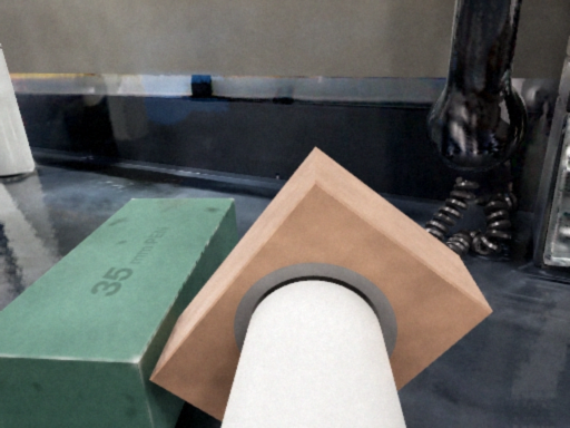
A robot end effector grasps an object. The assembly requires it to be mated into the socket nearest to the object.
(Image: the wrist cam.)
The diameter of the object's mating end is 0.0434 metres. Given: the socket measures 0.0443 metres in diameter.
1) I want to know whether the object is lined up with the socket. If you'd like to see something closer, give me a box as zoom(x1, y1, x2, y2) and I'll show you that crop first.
zoom(190, 158, 460, 428)
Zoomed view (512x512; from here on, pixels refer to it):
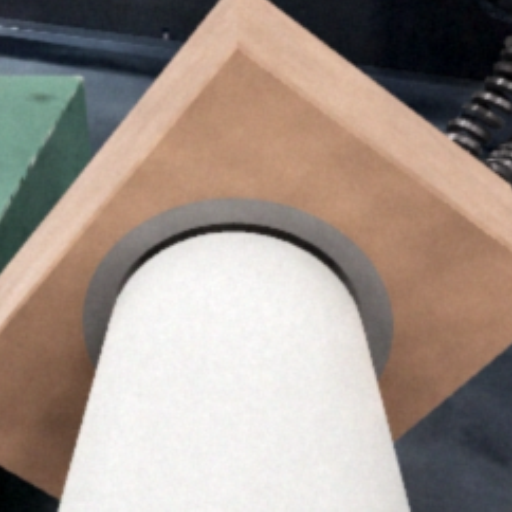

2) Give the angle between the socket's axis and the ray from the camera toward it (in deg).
39 deg

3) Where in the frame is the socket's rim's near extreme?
[236, 222]

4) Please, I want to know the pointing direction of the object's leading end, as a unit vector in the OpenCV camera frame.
[0.07, -0.30, 0.95]

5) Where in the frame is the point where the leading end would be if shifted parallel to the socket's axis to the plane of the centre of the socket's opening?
[235, 335]

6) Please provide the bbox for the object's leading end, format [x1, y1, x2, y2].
[109, 229, 363, 449]

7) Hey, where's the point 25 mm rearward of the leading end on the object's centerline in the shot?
[234, 445]

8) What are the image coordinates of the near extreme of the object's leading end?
[236, 229]

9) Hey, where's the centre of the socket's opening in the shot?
[235, 332]

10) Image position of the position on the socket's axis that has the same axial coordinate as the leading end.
[235, 342]

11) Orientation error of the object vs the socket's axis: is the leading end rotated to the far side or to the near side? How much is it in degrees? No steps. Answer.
far side, 6 deg

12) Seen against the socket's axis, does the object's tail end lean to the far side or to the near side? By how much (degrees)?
near side, 6 deg

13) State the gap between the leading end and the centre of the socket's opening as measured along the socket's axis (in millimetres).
2 mm
